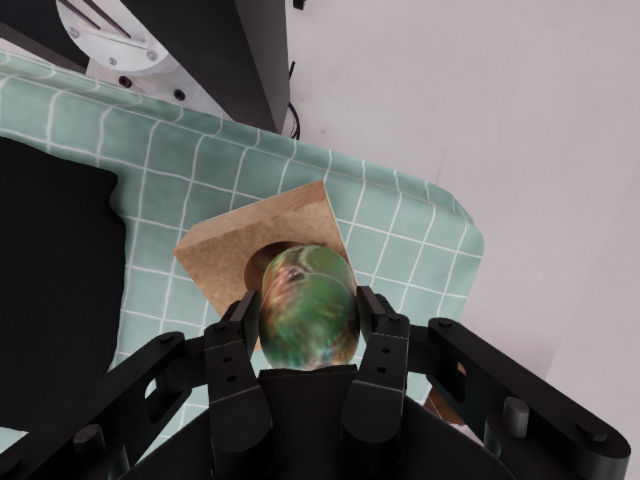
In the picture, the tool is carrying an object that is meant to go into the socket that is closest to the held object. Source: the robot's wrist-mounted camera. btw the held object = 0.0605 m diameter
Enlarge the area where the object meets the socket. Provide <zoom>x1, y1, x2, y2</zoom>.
<zoom>180, 160, 450, 430</zoom>
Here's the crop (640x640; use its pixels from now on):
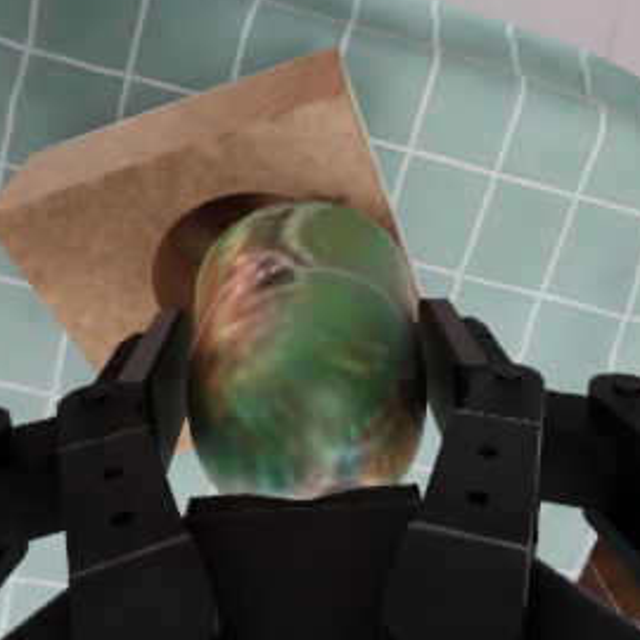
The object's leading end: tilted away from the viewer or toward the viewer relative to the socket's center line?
away
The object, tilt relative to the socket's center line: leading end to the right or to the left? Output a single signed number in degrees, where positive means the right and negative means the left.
1
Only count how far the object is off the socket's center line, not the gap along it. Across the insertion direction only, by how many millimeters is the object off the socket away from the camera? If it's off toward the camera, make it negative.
-2 mm
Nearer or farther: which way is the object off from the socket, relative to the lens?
Nearer
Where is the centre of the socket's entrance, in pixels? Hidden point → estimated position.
(257, 282)
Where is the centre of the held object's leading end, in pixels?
(304, 298)
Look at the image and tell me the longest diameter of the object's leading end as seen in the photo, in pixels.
215 px
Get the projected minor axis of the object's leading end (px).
185 px
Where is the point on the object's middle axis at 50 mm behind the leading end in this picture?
(307, 425)
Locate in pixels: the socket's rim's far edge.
(258, 359)
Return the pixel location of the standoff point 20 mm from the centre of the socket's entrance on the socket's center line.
(254, 329)
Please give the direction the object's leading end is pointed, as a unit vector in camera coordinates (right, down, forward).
[-0.05, -0.37, 0.93]
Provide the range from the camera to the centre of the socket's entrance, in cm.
18.8 cm
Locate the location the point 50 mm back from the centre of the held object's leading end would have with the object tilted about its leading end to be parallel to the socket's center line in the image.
(309, 448)
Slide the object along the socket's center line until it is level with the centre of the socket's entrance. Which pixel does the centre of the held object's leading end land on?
(304, 278)
